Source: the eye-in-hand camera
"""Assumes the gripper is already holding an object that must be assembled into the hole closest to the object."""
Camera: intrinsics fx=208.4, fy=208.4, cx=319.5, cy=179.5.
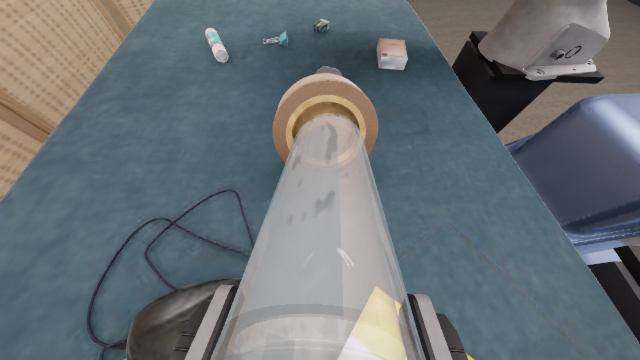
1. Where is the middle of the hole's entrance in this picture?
(326, 136)
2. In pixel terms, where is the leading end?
(328, 146)
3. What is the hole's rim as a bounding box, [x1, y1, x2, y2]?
[291, 101, 359, 165]
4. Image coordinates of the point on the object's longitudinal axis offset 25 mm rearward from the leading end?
(328, 158)
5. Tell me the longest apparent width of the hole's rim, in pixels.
69 px
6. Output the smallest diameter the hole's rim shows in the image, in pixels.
63 px
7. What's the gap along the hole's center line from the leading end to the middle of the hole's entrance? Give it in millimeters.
13.3 mm
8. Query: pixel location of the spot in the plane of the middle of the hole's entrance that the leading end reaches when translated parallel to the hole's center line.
(327, 140)
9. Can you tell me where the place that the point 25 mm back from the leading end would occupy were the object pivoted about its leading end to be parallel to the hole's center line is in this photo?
(331, 158)
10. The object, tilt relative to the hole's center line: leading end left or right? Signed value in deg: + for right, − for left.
7
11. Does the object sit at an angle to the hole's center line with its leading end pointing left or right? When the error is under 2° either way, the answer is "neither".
right
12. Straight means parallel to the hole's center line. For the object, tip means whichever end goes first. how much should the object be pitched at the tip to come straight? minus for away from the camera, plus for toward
+2°
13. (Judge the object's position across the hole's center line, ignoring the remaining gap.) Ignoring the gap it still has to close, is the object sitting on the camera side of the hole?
No
